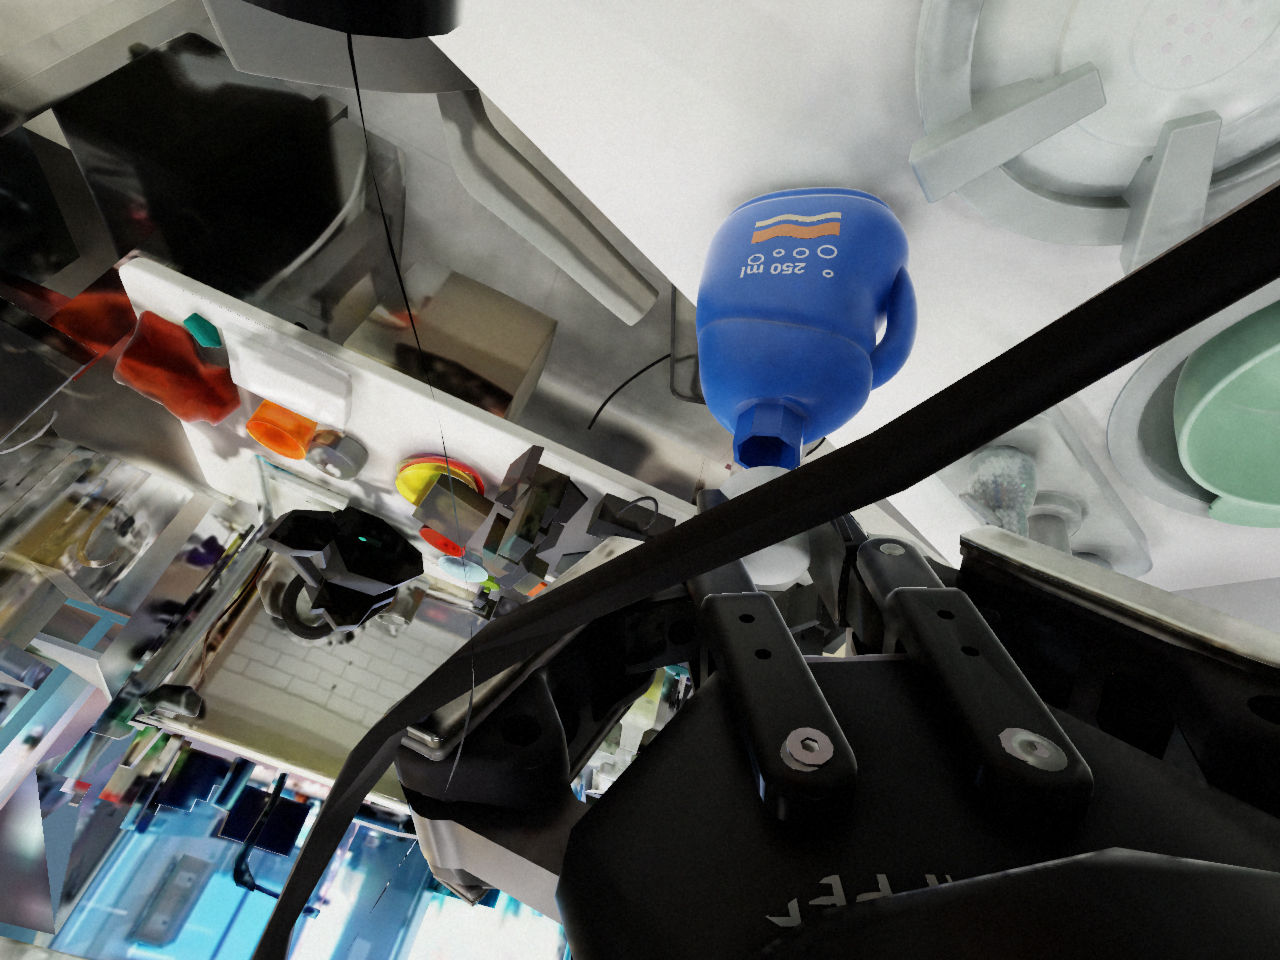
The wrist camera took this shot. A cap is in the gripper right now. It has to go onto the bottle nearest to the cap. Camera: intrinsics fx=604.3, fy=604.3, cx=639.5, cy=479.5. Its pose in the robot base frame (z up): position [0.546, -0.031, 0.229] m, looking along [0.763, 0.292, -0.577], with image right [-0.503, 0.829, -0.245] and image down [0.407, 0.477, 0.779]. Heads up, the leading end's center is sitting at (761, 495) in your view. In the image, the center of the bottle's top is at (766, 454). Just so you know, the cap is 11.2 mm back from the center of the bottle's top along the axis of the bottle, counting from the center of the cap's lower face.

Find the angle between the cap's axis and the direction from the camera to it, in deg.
51°
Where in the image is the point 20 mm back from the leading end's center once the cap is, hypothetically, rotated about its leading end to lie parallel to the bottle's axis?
(751, 556)
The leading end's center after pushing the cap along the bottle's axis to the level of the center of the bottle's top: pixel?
(766, 464)
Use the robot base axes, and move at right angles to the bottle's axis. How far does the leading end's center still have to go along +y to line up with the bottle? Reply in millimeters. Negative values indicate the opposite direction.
-2.8
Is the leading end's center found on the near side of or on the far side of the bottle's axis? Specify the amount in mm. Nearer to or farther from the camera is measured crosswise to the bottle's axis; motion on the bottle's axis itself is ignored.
Far side, 4.1 mm
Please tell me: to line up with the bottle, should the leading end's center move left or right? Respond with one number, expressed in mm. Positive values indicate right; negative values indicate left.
-0.6
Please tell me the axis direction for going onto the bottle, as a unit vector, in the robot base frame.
[0.00, 0.00, -1.00]
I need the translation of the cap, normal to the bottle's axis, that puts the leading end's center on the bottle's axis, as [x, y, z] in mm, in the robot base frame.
[-3.0, -2.8, 0.0]
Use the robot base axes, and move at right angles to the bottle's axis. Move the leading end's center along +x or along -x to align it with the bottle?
-x
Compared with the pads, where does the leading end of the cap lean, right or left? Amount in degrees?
Right, 1°
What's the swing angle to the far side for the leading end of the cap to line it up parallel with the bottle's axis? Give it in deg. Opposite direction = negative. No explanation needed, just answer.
-4
